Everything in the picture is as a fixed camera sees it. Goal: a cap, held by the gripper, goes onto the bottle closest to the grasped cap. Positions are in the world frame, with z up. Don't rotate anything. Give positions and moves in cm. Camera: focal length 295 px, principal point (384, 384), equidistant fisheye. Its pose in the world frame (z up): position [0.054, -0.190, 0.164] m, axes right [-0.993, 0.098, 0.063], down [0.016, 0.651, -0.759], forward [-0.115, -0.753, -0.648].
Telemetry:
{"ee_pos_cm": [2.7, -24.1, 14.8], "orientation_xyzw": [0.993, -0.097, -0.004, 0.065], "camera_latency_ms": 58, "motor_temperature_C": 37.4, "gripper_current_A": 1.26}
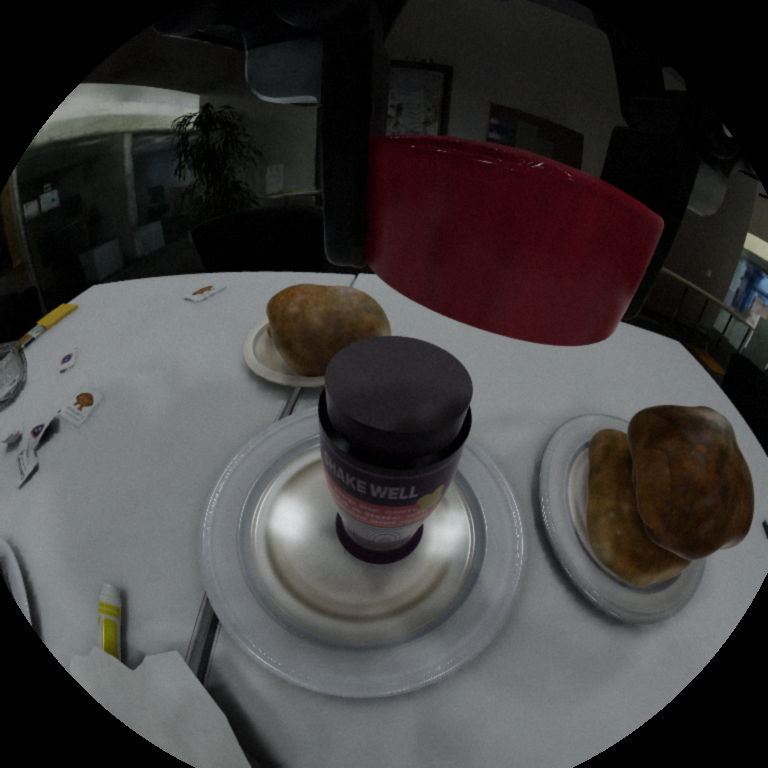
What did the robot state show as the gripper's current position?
[2.7, -24.1, 14.8]

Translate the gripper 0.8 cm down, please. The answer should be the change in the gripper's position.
[0.0, 0.0, -0.8]

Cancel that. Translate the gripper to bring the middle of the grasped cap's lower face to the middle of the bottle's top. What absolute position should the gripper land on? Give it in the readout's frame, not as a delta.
[4.0, -25.5, 11.0]
